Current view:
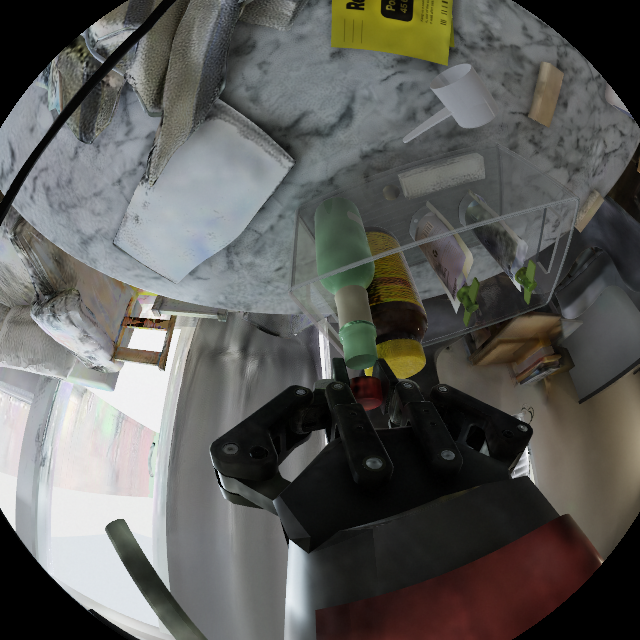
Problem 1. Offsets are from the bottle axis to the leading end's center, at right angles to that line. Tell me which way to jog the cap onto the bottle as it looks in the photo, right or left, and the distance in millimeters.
Right, 2 millimeters
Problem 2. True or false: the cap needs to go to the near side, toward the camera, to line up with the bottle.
False
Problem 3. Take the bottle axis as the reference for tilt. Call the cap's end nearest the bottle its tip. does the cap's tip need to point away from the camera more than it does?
no
